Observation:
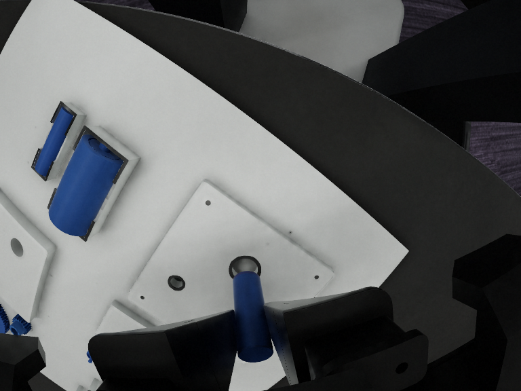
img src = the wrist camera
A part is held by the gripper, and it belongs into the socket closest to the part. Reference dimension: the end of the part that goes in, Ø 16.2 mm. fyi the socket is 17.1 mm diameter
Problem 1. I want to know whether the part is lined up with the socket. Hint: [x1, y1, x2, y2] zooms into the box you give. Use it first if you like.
[140, 200, 320, 380]
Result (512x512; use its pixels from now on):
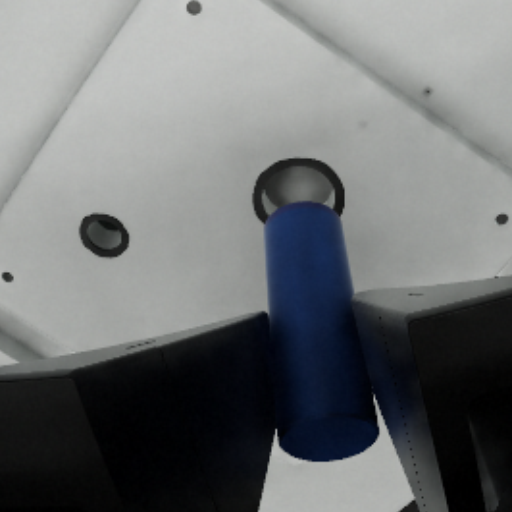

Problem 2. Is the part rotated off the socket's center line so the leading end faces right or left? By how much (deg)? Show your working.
Leading end at x=302, y=228
30 mm back along its center line: x=317, y=345
If it were straight, that would be at x=306, y=317
The difference has a component of 10.5 px right
At about 5.83 px/mm, that's 10.5 / 5.83 = 1.8 mm
Its tail end leans asin(1.8 / 30) = 3° that way, so its leading end points left
Answer: 3° left

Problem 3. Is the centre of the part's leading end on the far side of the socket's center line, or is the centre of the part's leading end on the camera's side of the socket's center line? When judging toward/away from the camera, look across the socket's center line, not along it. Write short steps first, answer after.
Leading end at x=302, y=228, socket at x=298, y=198
Gap along the axis ≈ 24.1 mm
Pushed straight in, it lands at x=301, y=175
Its miss has a component of 23.0 px towards the camera
Scale that way ≈ 3.76 px/mm
Offset = 23.0 / 3.76 = 6.1 mm
Answer: Camera's side

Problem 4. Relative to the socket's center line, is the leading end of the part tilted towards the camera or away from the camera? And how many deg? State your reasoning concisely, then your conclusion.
If it were straight, the part would be seen about 31° from end-on
It's seen about 45° from end-on
Its tail end leans 45 - 31 = 14° away from the camera, so its leading end points towards the camera
Answer: 14° towards
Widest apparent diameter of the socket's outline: 73 px
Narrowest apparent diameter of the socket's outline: 63 px
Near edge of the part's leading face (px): x=302, y=199
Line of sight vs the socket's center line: 29°
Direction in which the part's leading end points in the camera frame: [-0.12, -0.45, 0.89]
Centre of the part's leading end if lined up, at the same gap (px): x=300, y=253
